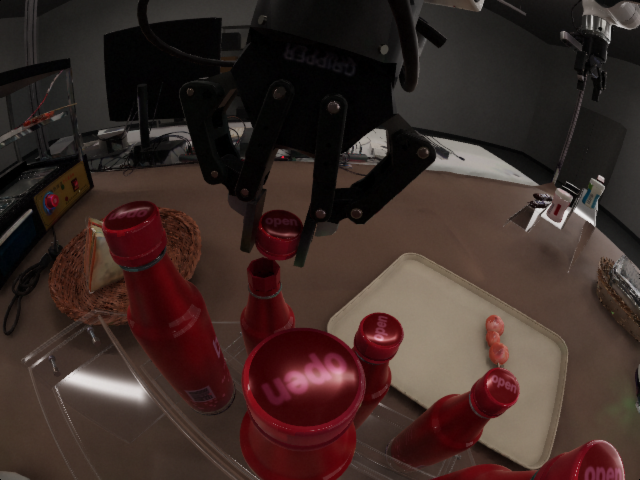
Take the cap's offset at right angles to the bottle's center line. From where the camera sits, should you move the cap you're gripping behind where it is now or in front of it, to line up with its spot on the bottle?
Behind
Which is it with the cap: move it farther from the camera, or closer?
Move it farther from the camera, 5.7 mm.
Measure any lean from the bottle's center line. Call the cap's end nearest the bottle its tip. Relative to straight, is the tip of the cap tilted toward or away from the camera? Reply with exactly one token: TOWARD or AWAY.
AWAY
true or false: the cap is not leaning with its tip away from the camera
false
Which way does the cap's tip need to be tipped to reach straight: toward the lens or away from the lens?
Toward the lens, by 11°.
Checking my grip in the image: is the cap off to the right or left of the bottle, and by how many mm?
Right, 10.2 mm
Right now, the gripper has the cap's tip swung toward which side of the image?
Left
